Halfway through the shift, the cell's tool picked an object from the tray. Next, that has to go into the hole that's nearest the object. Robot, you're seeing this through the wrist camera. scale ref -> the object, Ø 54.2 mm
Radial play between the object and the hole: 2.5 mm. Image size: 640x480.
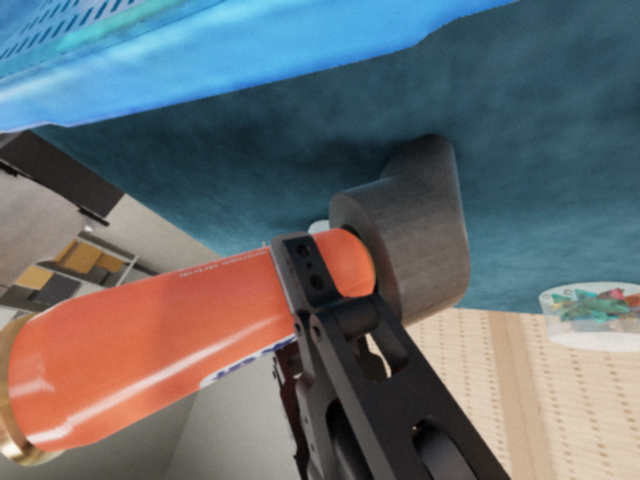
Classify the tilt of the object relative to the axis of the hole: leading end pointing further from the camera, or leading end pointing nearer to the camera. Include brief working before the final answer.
If it were straight, the object would be seen about 73° from end-on
It's seen about 55° from end-on
Its tail end leans 73 - 55 = 18° nearer to the camera, so its leading end points further from the camera
Answer: Further
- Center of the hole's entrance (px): [356, 262]
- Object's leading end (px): [351, 264]
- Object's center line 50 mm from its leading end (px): [284, 290]
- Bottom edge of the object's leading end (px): [364, 297]
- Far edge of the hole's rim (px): [345, 266]
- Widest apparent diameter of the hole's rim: 83 px
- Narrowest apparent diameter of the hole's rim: 27 px
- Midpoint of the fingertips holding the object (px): [281, 271]
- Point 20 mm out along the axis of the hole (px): [331, 271]
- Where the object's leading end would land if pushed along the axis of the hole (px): [360, 261]
